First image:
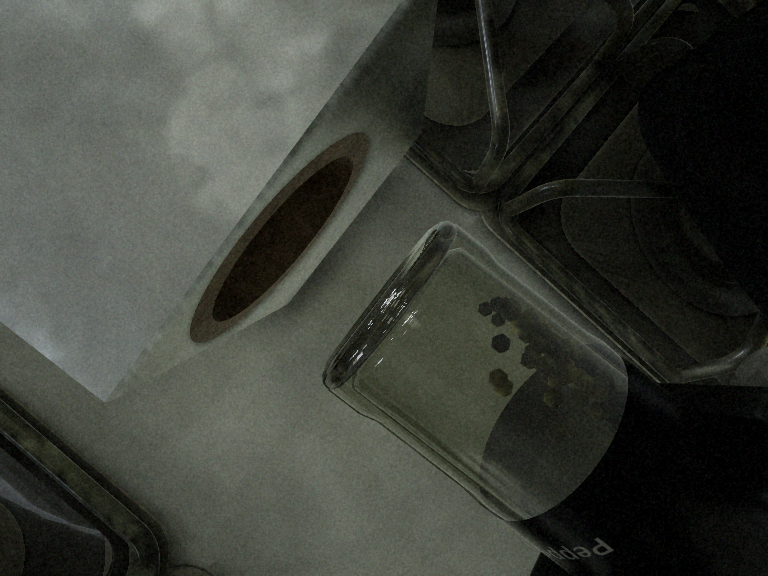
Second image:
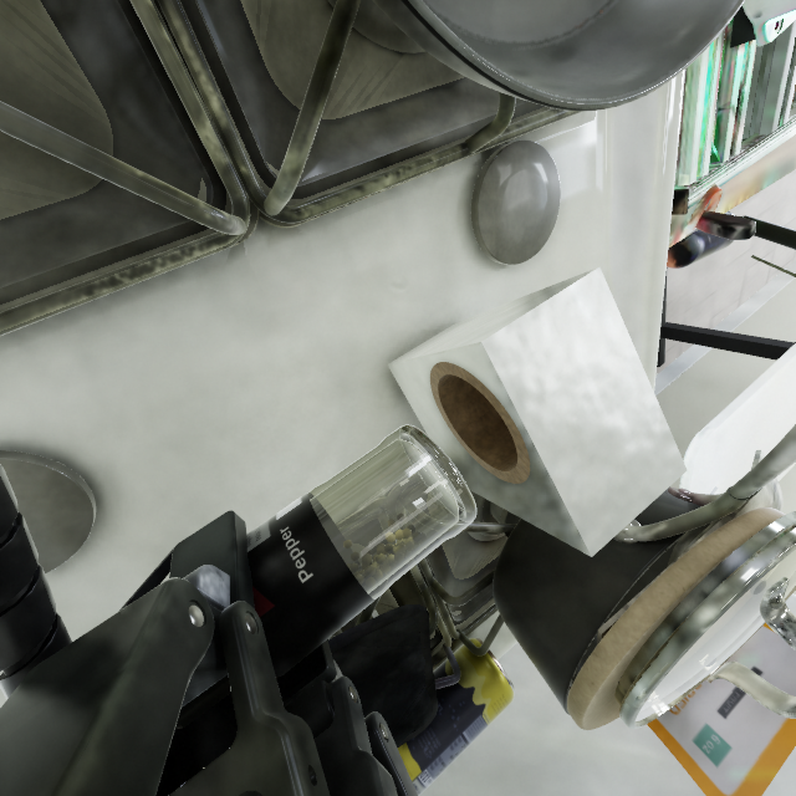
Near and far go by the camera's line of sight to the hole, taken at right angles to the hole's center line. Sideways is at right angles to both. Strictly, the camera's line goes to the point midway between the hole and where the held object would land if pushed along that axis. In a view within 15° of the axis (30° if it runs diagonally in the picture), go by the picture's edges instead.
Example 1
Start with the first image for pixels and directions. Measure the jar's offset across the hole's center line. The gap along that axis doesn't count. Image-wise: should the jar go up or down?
Down

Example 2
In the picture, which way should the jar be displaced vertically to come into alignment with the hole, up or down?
Down

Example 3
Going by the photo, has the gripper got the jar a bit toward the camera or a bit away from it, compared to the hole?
A bit toward the camera, 7.9 mm.

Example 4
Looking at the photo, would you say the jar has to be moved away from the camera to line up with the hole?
Yes

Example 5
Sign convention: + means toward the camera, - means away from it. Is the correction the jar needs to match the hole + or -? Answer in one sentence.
The correction is -.
